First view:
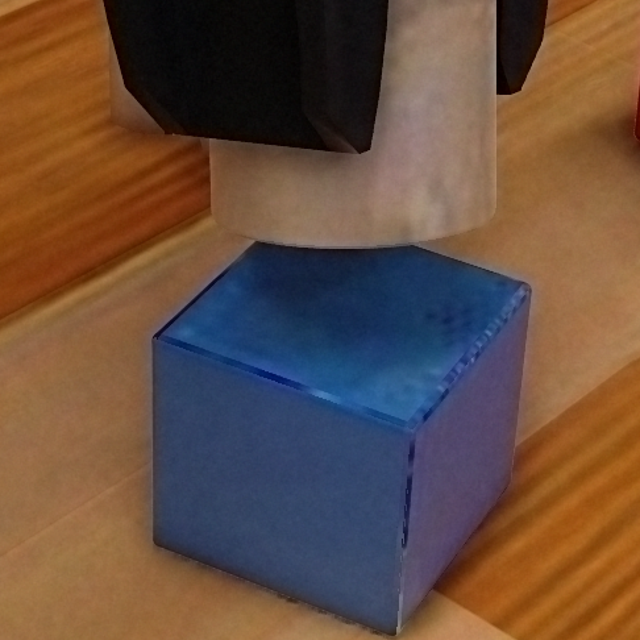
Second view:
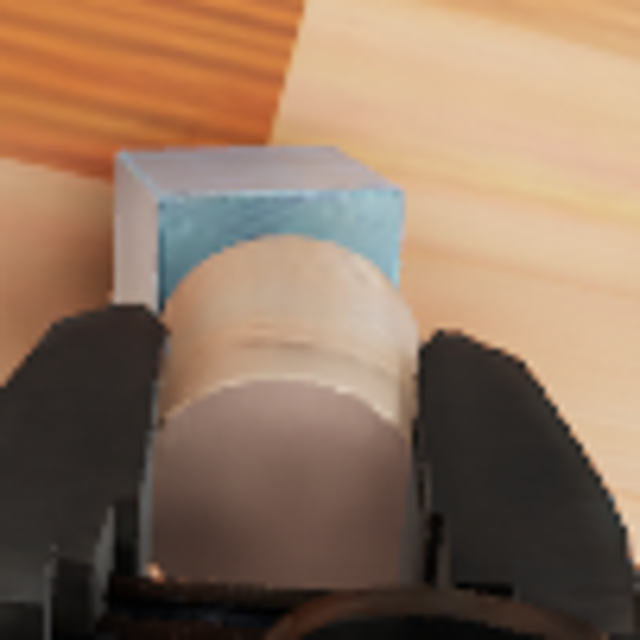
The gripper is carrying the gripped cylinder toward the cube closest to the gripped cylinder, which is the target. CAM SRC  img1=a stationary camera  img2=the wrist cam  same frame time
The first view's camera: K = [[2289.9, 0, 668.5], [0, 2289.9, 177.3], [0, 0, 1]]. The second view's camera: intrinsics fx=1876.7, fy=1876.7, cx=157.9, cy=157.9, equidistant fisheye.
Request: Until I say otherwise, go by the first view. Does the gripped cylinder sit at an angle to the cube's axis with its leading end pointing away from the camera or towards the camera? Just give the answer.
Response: towards

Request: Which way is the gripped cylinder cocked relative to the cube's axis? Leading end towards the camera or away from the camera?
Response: towards

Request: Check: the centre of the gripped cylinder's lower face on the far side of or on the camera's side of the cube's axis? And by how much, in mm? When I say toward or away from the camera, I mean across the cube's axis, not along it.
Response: far side, 2.0 mm

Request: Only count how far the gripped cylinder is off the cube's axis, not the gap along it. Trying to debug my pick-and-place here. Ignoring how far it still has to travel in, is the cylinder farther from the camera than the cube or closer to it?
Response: Farther

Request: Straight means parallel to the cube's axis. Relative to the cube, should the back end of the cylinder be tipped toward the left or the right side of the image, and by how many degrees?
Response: Toward the right side, 3 degrees

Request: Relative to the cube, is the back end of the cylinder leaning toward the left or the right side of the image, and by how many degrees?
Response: Toward the left side, 3 degrees
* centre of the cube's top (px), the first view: (348, 308)
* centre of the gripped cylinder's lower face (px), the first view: (354, 215)
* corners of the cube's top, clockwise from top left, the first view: (145, 335), (291, 201), (538, 281), (413, 430)
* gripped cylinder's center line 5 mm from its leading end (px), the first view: (354, 168)
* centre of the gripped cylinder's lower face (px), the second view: (287, 353)
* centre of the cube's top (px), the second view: (279, 321)
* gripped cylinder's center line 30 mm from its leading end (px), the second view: (279, 505)
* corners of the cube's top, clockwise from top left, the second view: (156, 194), (407, 187), (393, 438), (151, 453)
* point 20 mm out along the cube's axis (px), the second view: (330, 374)
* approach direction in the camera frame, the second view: [-0.20, -0.20, 0.96]
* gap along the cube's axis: 10.3 mm
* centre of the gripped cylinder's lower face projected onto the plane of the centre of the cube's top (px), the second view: (263, 327)
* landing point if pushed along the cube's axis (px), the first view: (351, 296)

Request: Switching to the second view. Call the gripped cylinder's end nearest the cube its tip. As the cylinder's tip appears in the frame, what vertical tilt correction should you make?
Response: Tip tilted down

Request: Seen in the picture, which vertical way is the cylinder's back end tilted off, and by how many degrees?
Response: Down, 11°
